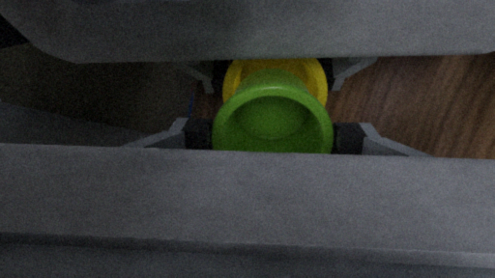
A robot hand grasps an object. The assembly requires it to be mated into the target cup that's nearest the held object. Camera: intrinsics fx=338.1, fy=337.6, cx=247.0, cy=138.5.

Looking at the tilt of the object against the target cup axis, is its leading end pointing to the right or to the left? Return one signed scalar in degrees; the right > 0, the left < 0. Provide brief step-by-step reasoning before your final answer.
Leading end at (271, 105)
30 mm back along its center line: (271, 134)
If it were straight, that would be at (272, 127)
The difference has a component of 1.5 px to the left
At about 2.34 px/mm, that's 1.5 / 2.34 = 0.6 mm
Its tail end leans asin(0.6 / 30) = 1° that way, so its leading end points to the right
Final answer: 1
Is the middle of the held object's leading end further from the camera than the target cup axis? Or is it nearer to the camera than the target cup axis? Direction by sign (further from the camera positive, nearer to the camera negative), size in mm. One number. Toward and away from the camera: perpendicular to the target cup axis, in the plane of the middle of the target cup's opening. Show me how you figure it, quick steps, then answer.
Leading end at (271, 105), target cup at (274, 95)
Gap along the axis ≈ 6.4 mm
Pushed straight in, it lands at (271, 101)
Its miss has a component of 6.1 px further from the camera
Scale that way ≈ 1.84 px/mm
Offset = 6.1 / 1.84 = 3.3 mm
Final answer: 3.3
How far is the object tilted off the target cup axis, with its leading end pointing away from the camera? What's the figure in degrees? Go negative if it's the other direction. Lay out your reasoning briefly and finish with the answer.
If it were straight, the object would be seen about 18° from end-on
It's seen about 24° from end-on
Its tail end leans 24 - 18 = 6° further from the camera, so its leading end points nearer to the camera
Final answer: -6
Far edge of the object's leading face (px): (274, 139)
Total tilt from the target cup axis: 6°
